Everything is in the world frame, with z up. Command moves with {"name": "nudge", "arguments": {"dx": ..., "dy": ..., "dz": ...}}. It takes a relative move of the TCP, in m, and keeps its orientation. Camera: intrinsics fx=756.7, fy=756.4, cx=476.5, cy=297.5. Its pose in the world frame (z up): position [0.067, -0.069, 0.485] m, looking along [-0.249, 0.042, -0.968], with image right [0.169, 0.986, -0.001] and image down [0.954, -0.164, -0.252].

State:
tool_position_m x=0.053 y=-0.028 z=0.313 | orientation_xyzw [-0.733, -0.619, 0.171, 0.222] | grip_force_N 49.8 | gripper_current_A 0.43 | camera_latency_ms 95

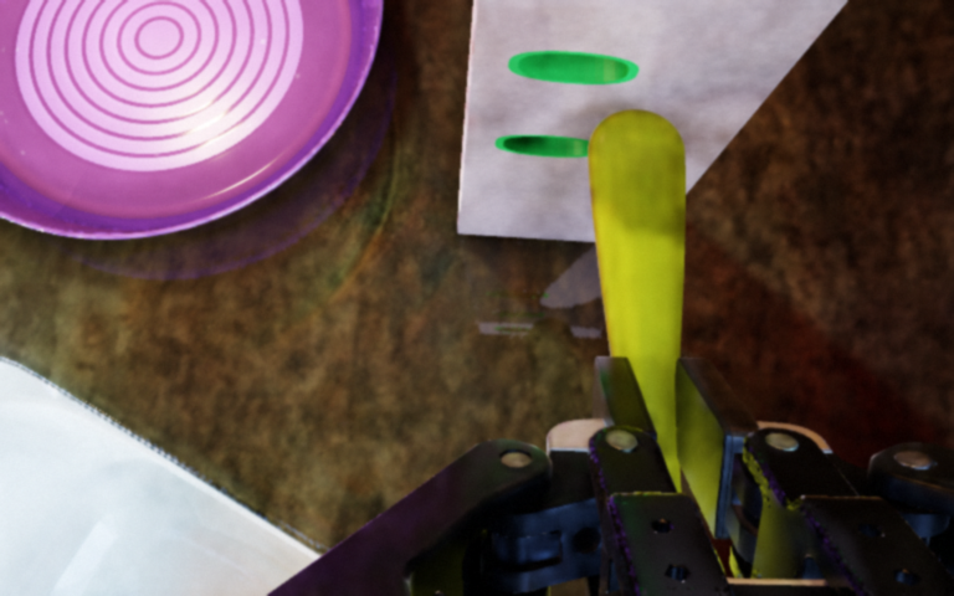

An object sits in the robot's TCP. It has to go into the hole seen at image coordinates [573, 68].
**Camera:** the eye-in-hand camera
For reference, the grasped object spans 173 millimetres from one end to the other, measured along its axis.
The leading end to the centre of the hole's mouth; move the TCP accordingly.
{"name": "nudge", "arguments": {"dx": -0.007, "dy": -0.015, "dz": 0.011}}
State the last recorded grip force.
49.8 N
